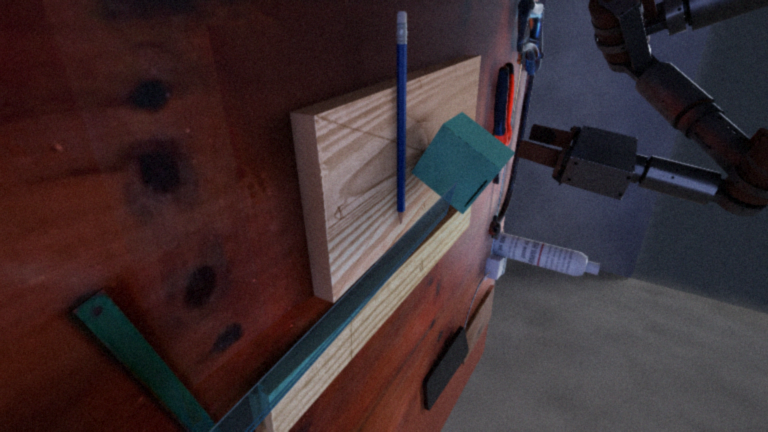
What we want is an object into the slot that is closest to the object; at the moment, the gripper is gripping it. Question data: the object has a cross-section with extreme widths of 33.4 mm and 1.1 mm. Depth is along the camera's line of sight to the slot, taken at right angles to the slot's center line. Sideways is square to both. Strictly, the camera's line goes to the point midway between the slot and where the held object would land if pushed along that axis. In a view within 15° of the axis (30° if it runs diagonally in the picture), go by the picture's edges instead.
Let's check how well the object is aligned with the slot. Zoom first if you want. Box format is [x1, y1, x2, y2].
[370, 150, 510, 290]
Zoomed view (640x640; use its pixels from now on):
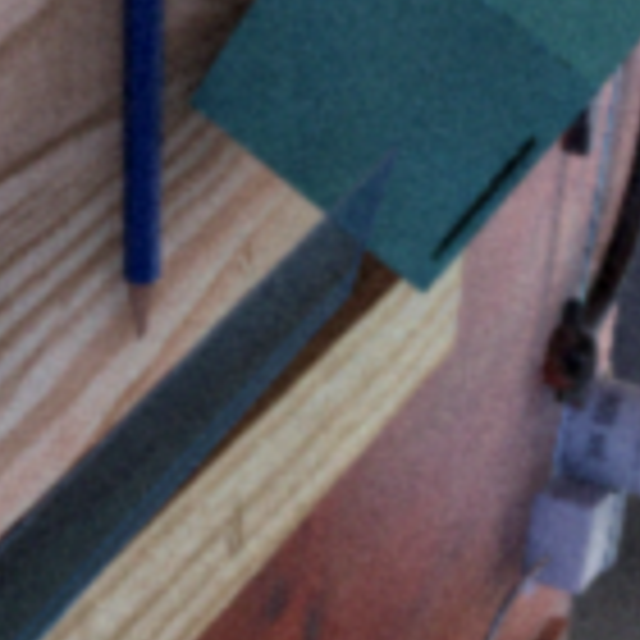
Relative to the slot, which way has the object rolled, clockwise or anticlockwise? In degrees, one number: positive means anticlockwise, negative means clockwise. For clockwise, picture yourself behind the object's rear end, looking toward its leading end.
17
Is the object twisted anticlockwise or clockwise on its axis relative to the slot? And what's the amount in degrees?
anticlockwise, 17°
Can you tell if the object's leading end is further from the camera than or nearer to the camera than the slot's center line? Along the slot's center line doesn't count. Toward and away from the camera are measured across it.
further
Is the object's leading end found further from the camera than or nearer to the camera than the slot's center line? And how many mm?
further, 8 mm
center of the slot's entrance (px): (481, 200)
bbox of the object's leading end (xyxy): [347, 144, 397, 293]
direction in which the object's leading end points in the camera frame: [0.50, -0.43, 0.75]
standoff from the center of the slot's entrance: 18 mm
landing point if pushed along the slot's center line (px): (406, 185)
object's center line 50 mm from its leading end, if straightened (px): (257, 340)
